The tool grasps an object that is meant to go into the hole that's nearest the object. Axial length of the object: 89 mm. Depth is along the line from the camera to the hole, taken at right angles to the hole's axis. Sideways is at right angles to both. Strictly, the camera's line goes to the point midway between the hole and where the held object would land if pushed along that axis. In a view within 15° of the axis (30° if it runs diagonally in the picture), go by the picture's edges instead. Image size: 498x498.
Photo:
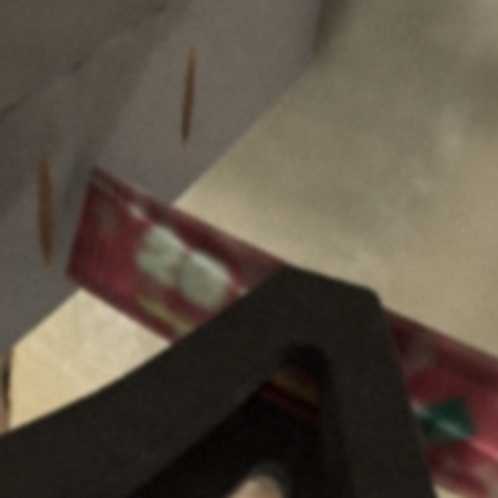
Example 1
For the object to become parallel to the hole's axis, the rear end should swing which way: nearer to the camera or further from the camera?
Nearer
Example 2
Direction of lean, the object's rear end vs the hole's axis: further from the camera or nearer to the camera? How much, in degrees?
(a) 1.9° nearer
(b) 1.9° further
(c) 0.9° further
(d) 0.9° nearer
b
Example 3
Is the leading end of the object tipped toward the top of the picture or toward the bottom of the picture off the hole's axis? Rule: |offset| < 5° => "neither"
neither
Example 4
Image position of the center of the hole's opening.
(45, 215)
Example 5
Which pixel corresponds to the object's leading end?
(76, 223)
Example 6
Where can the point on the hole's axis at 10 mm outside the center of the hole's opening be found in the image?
(90, 242)
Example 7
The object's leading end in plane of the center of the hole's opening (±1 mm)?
No
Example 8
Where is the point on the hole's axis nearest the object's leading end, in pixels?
(71, 230)
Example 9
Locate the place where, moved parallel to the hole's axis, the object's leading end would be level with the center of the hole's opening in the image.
(50, 207)
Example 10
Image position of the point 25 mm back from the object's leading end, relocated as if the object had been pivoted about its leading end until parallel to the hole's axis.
(200, 293)
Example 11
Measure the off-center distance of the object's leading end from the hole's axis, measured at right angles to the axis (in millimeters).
2
